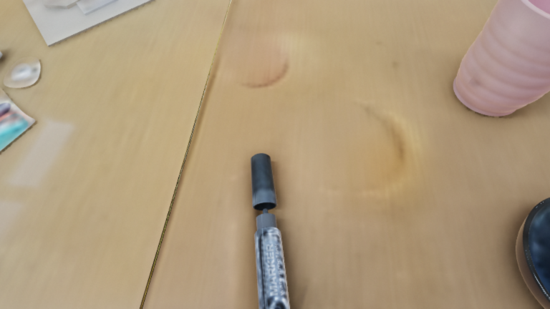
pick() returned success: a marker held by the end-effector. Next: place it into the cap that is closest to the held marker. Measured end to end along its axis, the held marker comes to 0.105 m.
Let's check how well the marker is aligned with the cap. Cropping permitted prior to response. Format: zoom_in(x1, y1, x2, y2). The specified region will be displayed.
zoom_in(200, 180, 310, 290)
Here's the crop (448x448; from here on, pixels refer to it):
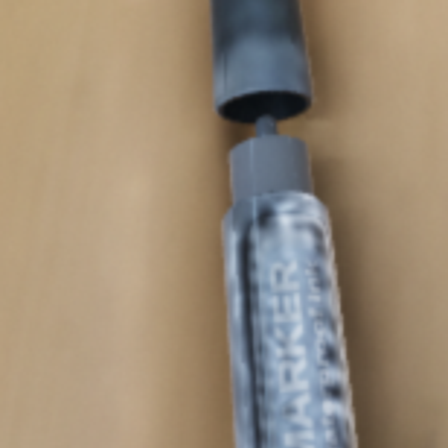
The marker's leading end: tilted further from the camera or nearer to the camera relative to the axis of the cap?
further
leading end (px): (265, 116)
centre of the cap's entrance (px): (264, 107)
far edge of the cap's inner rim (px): (266, 122)
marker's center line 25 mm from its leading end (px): (277, 247)
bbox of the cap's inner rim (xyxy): [222, 91, 307, 122]
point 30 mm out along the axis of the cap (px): (279, 271)
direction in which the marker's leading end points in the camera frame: [-0.10, -0.80, 0.59]
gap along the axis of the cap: 1.9 mm
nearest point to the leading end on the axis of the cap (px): (265, 117)
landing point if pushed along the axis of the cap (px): (264, 106)
